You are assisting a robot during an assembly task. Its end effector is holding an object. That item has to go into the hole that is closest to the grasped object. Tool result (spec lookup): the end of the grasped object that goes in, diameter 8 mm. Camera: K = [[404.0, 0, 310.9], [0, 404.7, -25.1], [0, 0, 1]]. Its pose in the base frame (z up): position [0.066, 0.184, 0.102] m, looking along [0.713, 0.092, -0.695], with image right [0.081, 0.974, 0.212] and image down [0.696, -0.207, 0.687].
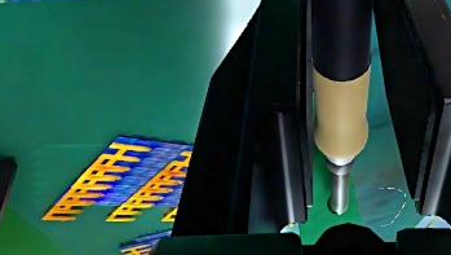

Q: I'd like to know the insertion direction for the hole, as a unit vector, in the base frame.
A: [1.00, -0.03, 0.00]
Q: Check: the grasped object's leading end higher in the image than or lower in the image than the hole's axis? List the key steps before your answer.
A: Leading end at (339, 213), hole at (335, 203)
Gap along the axis ≈ 1.9 mm
Pushed straight in, it lands at (339, 214)
Its miss has a component of 10.5 px down in the image
Scale that way ≈ 2.27 px/mm
Offset = 10.5 / 2.27 = 4.6 mm
=> Lower
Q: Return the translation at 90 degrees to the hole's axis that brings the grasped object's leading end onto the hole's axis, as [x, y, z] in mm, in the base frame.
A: [0.0, -0.6, -4.9]
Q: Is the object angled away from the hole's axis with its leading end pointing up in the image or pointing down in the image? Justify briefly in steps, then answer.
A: Leading end at (339, 213)
50 mm back along its center line: (340, 167)
If it were straight, that would be at (339, 177)
The difference has a component of 10.3 px up in the image
At about 2.63 px/mm, that's 10.3 / 2.63 = 3.9 mm
Its rear end leans asin(3.9 / 50) = 4° that way, so its leading end points down in the image
=> Down
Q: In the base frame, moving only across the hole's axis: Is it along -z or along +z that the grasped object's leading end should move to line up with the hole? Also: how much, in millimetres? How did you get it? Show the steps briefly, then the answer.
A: Move right ≈ -1.6 mm, along [0.03, 0.98, 0.21]
Move down in the image ≈ -4.6 mm, along [-0.01, -0.21, 0.98]
z: -1.6 × 0.21 + -4.6 × 0.98 = -4.8 mm
=> -z, 4.8 mm
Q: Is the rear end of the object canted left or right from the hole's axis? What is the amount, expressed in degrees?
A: 0°
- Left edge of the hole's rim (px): (326, 204)
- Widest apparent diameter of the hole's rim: 20 px
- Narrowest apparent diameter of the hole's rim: 18 px
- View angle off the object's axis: 19°
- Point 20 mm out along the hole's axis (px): (335, 190)
